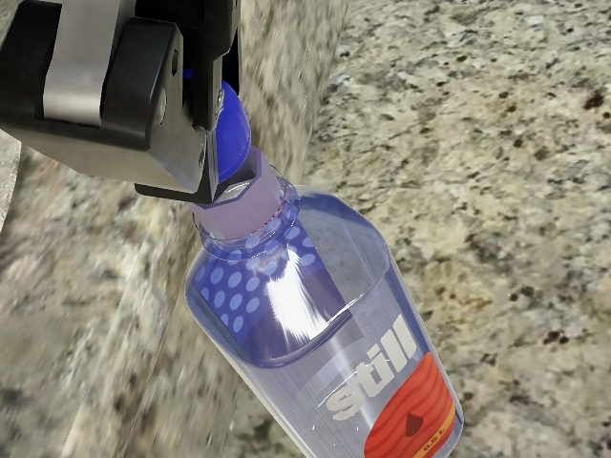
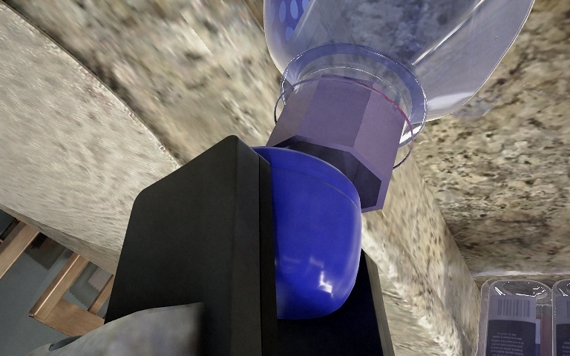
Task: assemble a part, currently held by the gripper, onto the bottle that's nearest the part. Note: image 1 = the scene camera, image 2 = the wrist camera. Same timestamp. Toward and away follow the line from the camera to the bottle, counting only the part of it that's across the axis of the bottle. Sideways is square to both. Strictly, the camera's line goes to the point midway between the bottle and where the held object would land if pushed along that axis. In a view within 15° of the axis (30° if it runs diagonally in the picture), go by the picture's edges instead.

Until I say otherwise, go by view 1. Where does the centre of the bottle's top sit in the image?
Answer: (221, 173)

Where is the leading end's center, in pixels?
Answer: (200, 147)

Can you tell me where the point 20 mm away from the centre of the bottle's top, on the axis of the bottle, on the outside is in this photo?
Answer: (193, 127)

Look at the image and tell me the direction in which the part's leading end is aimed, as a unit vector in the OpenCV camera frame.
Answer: [0.18, 0.50, 0.84]

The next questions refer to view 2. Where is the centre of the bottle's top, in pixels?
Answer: (323, 180)

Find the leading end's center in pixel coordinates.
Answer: (278, 193)

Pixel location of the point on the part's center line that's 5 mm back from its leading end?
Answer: (274, 216)

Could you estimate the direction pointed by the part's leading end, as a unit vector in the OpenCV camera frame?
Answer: [0.14, -0.83, 0.54]

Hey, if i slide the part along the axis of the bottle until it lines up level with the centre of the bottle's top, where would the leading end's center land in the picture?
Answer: (289, 167)

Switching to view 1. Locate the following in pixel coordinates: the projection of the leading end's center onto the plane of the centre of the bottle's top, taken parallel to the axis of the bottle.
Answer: (209, 161)

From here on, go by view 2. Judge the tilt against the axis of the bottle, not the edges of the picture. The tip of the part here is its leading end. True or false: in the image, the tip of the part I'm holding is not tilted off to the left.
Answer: False

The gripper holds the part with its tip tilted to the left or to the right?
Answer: The tip is tilted to the left.

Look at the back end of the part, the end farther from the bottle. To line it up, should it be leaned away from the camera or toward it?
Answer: Away

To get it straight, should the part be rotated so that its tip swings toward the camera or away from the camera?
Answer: Toward the camera
